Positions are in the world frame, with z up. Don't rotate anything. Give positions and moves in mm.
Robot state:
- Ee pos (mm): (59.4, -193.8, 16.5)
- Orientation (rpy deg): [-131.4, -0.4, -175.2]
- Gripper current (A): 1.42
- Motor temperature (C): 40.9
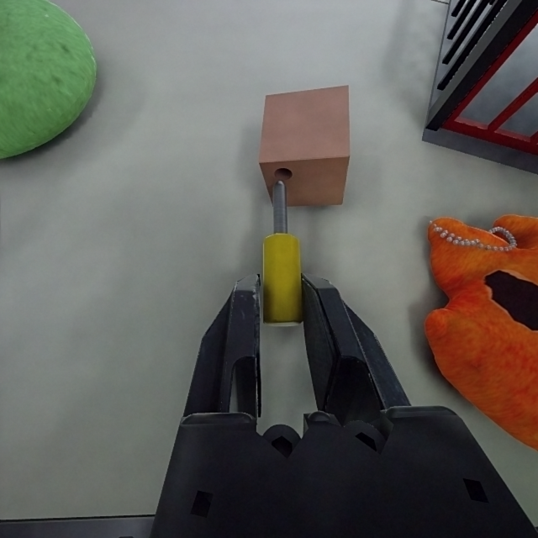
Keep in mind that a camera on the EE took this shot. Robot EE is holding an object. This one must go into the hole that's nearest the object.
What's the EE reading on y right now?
-193.8 mm
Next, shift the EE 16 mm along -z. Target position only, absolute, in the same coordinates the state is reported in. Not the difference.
(59.4, -193.8, 0.5)
